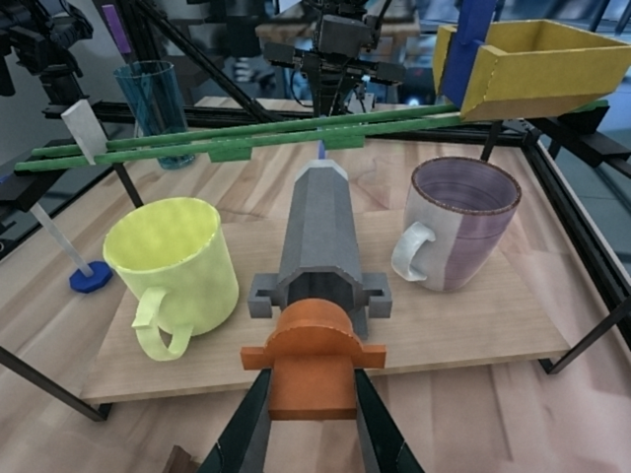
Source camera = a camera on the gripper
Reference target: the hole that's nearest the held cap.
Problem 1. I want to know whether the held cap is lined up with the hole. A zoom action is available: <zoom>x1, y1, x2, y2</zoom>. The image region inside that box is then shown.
<zoom>190, 223, 440, 473</zoom>
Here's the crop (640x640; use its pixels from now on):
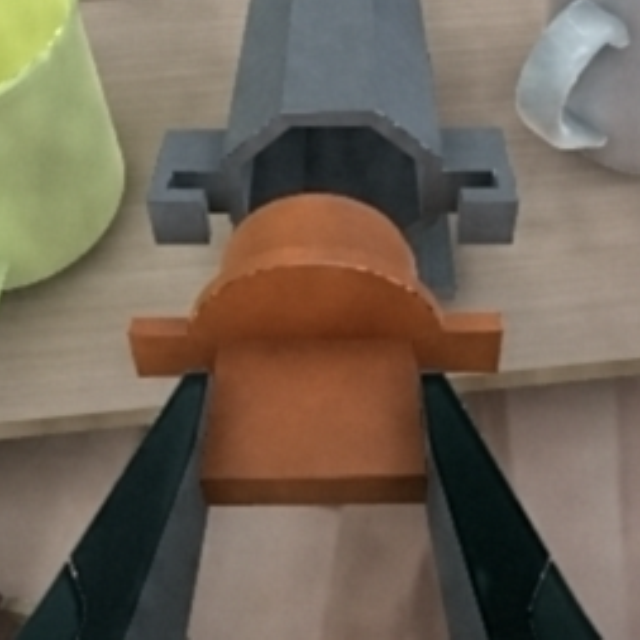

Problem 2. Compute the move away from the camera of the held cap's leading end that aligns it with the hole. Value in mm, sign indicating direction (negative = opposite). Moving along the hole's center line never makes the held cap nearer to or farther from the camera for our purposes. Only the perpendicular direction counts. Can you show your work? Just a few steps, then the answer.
Leading end at (317, 260), hole at (332, 193)
Gap along the axis ≈ 20.7 mm
Pushed straight in, it lands at (319, 184)
Its miss has a component of 8.3 px toward the camera
Scale that way ≈ 3.17 px/mm
Offset = 8.3 / 3.17 = 2.6 mm
Answer: 2.6

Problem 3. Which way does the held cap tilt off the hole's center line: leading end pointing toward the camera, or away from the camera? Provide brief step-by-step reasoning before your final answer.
Leading end at (317, 260)
30 mm back along its center line: (315, 395)
If it were straight, that would be at (312, 403)
The difference has a component of 6.9 px toward the camera
At about 3.28 px/mm, that's 6.9 / 3.28 = 2.1 mm
Its tail end leans asin(2.1 / 30) = 4° that way, so its leading end points away from the camera
Answer: Away

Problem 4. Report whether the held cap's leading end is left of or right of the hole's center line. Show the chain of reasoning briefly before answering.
Leading end at (317, 260), hole at (332, 193)
Gap along the axis ≈ 20.7 mm
Pushed straight in, it lands at (319, 184)
Its miss has a component of 13.0 px left
Scale that way ≈ 4.52 px/mm
Offset = 13.0 / 4.52 = 2.9 mm
Answer: Left

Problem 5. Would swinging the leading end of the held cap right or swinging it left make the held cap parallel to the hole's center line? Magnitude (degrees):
1° right

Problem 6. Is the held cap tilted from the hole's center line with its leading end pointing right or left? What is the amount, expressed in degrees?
1° left

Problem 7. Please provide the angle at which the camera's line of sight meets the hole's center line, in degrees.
46

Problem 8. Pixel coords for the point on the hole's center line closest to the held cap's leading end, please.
(331, 269)
